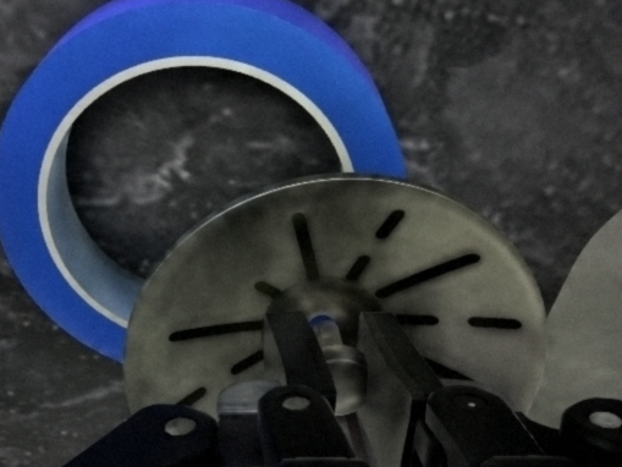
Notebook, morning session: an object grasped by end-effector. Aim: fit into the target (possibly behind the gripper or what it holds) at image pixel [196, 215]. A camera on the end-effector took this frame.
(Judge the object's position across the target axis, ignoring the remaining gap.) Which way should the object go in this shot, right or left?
It should go left.
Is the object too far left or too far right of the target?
right
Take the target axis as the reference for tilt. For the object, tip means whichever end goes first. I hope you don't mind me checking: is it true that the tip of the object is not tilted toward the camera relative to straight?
Yes
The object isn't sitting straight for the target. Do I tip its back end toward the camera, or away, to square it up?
Away
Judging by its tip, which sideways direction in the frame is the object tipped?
Left
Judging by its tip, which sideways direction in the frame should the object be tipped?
Right
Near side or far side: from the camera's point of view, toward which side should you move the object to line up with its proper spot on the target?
Near side
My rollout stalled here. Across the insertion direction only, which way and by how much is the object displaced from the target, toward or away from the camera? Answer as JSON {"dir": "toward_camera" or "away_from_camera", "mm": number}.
{"dir": "away_from_camera", "mm": 10.6}
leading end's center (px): (320, 325)
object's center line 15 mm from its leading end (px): (330, 364)
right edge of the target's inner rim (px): (350, 212)
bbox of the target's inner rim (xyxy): [45, 65, 347, 338]
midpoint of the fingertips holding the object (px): (325, 355)
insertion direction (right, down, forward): [0.06, -0.52, 0.85]
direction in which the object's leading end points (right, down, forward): [0.00, -0.49, 0.87]
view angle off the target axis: 27 degrees
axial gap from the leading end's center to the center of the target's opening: 34.2 mm
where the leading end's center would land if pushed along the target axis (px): (310, 250)
